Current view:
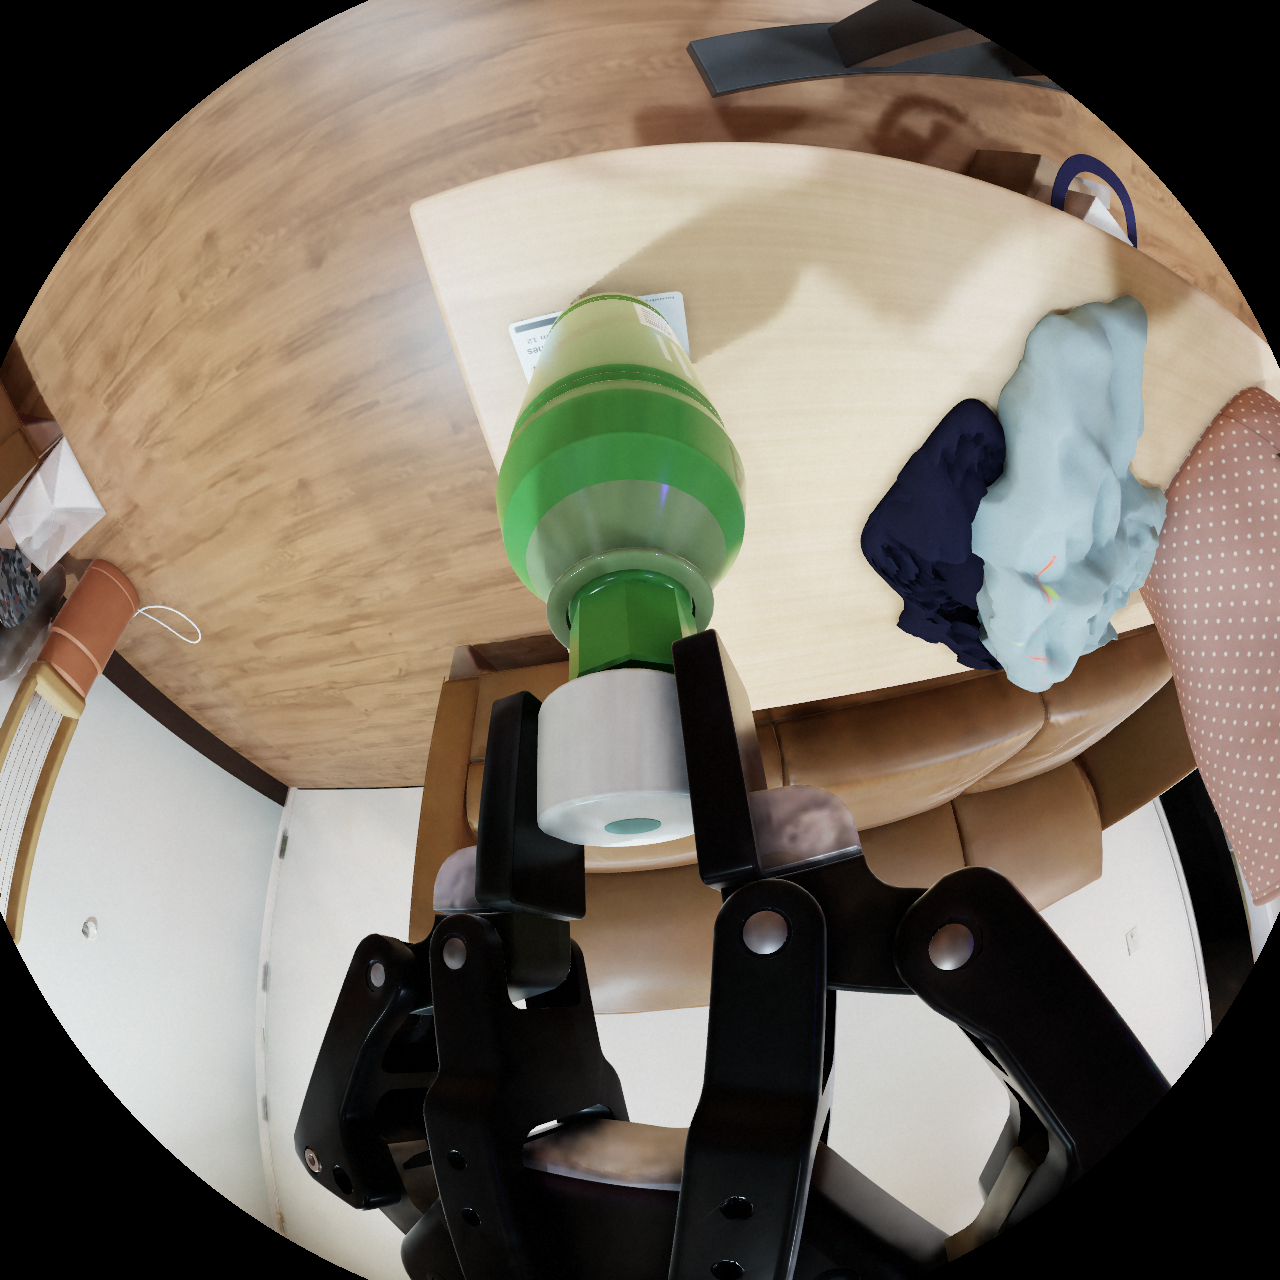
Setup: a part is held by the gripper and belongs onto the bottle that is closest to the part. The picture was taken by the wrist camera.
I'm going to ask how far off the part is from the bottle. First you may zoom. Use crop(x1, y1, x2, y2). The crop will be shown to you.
crop(490, 560, 820, 890)
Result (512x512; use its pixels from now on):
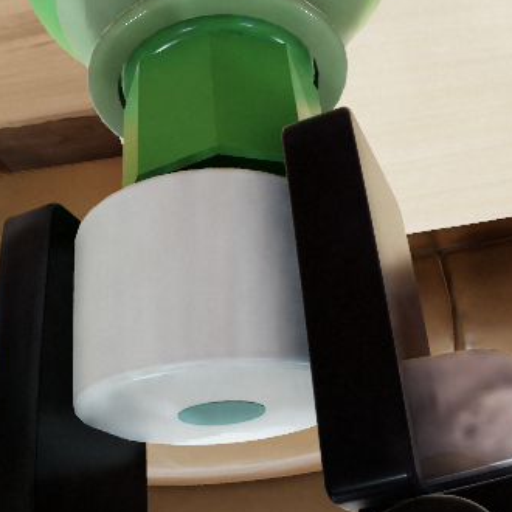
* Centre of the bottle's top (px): [228, 210]
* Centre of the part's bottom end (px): [207, 238]
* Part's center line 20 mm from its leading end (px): [221, 407]
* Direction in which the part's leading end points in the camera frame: [-0.09, -0.79, 0.61]
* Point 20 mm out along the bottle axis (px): [242, 377]
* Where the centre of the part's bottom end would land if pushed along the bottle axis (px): [206, 222]
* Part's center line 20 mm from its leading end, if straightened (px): [218, 406]
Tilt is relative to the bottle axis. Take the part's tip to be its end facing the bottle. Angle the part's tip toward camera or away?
away
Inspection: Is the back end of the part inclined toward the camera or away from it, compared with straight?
The back end is inclined 2° away from the camera.
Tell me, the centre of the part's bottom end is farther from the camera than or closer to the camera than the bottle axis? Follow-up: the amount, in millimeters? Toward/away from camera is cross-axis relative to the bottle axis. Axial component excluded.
Farther, 2.1 mm
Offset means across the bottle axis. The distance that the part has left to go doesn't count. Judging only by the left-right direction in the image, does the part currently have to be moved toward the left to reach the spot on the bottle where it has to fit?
No
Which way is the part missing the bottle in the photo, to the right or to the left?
It's missing it to the left.
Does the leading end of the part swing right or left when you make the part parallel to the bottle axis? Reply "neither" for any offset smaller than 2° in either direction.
neither
